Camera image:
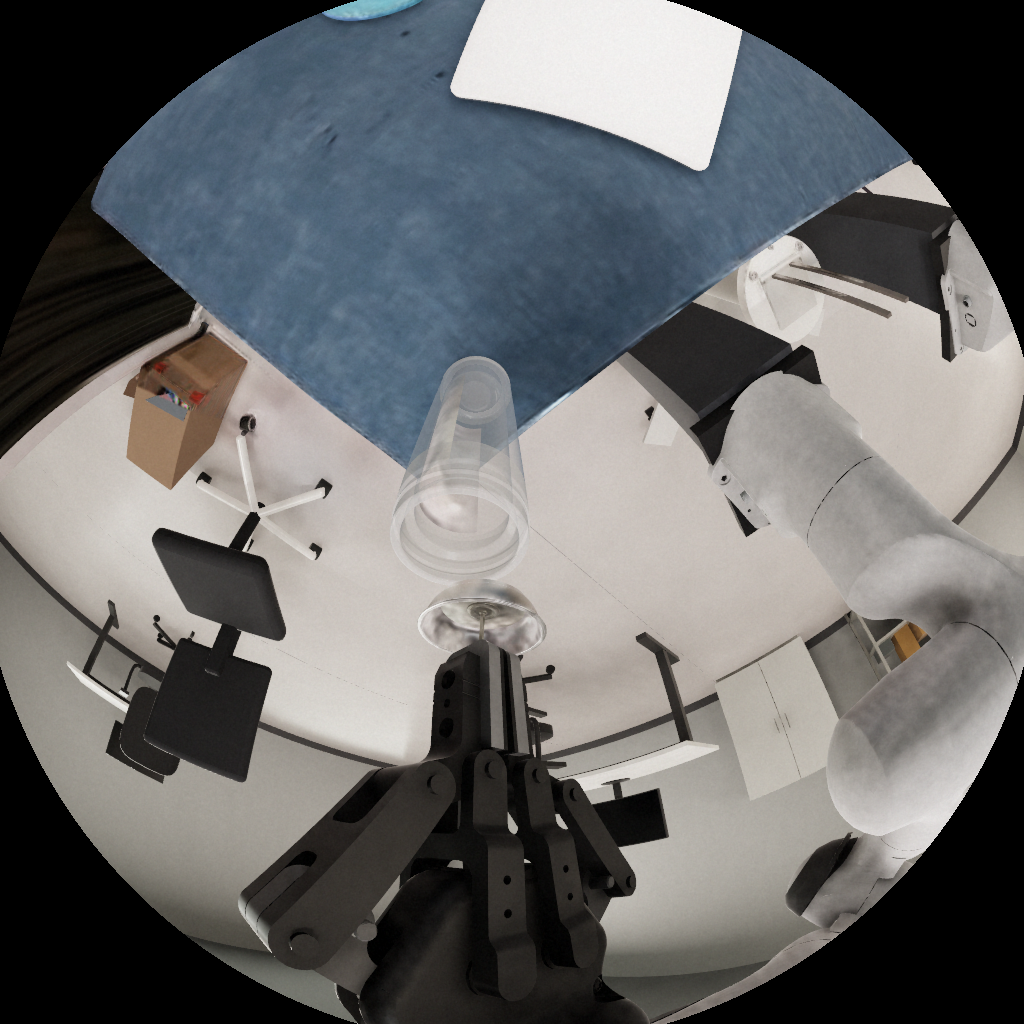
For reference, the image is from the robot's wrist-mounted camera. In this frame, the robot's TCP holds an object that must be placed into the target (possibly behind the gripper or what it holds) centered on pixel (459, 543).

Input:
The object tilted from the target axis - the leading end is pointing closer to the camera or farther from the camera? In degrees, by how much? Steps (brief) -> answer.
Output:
Leading end at (483, 600)
10 mm back along its center line: (482, 622)
If it were straight, that would be at (484, 621)
The difference has a component of 1.0 px farther from the camera
At about 1.45 px/mm, that's 1.0 / 1.45 = 0.7 mm
Its rear end leans asin(0.7 / 10) = 4° that way, so its leading end points closer to the camera
=> Closer, 4°
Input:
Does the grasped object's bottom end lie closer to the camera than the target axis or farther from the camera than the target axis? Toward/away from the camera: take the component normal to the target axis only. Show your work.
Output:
Leading end at (483, 600), target at (459, 543)
Gap along the axis ≈ 28.9 mm
Pushed straight in, it lands at (483, 547)
Its miss has a component of 3.0 px farther from the camera
Scale that way ≈ 1.61 px/mm
Offset = 3.0 / 1.61 = 1.9 mm
=> Farther
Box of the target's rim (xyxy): [399, 495, 520, 582]
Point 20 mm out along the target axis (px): (456, 578)
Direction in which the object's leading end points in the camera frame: [0.01, -0.69, 0.73]
